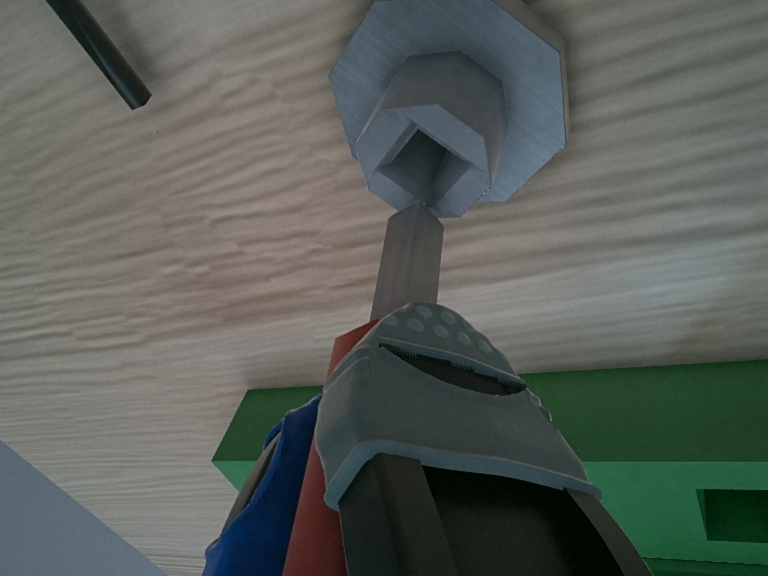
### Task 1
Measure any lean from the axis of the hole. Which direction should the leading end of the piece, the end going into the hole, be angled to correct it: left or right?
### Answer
right
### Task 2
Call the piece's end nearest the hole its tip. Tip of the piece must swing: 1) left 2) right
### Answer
2
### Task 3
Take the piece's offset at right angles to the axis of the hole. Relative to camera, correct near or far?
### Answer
Near
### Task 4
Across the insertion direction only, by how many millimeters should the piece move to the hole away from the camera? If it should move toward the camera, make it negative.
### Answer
-8.6 mm
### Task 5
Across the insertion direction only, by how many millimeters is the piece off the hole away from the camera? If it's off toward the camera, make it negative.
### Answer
+8.6 mm
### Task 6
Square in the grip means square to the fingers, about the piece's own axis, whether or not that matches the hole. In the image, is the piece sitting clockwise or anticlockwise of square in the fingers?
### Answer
clockwise
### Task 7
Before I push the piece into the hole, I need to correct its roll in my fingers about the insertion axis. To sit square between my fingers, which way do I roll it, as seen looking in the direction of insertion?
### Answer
Counterclockwise
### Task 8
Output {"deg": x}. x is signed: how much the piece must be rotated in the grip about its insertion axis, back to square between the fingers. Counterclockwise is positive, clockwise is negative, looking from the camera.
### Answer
{"deg": 19}
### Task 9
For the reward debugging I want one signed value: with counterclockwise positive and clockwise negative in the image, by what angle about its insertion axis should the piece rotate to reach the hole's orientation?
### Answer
19°
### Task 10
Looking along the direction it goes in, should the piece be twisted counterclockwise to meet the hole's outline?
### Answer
Yes.
